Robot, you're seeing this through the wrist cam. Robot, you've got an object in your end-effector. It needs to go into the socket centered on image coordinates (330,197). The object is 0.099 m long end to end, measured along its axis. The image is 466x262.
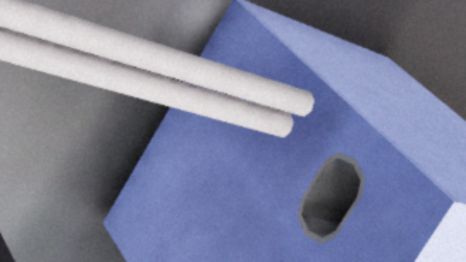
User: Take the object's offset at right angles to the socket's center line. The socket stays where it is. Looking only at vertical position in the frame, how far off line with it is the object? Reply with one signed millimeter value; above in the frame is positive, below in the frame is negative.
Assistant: +8 mm
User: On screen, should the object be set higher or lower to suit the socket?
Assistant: lower
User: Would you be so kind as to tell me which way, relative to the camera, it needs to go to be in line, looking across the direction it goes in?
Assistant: Toward the camera
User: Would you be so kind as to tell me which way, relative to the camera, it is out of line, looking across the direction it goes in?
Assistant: Away from the camera
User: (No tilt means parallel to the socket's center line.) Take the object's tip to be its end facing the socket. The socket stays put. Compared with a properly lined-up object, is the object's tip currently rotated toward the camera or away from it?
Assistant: The tip is rotated 3° away from the camera.
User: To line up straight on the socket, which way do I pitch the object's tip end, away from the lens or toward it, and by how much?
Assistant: Toward the lens, 3°
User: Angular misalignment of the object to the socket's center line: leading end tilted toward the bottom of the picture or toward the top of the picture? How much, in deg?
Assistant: Up, 1 deg
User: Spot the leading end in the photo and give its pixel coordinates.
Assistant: (297, 114)
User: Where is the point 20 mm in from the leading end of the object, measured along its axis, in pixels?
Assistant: (169, 76)
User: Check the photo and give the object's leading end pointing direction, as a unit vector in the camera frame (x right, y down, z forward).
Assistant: [0.77, 0.28, 0.58]
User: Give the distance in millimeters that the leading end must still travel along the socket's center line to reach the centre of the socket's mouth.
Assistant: 7 mm
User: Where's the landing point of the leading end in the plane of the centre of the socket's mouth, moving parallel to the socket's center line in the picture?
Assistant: (338, 128)
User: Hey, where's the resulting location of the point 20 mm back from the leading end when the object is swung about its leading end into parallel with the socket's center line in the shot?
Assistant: (165, 71)
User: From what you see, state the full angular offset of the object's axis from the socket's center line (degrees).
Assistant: 3 deg
